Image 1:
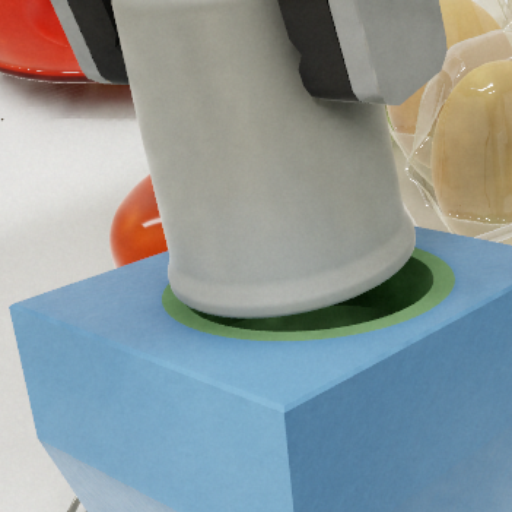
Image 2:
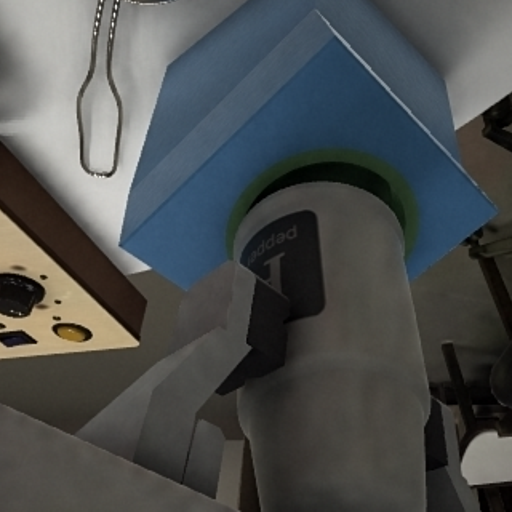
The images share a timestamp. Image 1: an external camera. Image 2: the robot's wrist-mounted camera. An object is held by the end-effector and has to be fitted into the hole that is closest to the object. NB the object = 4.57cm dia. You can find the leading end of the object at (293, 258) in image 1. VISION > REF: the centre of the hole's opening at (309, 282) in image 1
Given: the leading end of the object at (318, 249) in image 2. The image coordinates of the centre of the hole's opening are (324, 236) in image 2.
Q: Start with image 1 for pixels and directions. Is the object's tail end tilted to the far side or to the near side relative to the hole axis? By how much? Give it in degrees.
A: near side, 6°
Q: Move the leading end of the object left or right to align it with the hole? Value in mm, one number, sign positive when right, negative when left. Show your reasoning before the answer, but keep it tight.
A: Leading end at (293, 258), hole at (309, 282)
Gap along the axis ≈ 5.1 mm
Pushed straight in, it lands at (295, 284)
Its miss has a component of 13.5 px left
Scale that way ≈ 5.35 px/mm
Offset = 13.5 / 5.35 = 2.5 mm
Final answer: 2.5
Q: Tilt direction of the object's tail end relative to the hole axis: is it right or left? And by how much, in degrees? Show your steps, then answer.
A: Leading end at (293, 258)
30 mm back along its center line: (259, 98)
If it were straight, that would be at (279, 92)
The difference has a component of 19.8 px left
At about 5.88 px/mm, that's 19.8 / 5.88 = 3.4 mm
Its tail end leans asin(3.4 / 30) = 7° that way, so its leading end points right
Final answer: left, 7°
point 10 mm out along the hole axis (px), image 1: (305, 231)
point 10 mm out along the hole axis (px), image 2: (331, 257)
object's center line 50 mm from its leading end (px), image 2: (334, 414)
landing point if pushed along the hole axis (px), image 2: (315, 238)
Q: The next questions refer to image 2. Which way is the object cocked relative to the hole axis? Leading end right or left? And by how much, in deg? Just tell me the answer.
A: right, 8°
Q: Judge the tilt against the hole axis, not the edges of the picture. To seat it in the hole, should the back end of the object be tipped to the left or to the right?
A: right
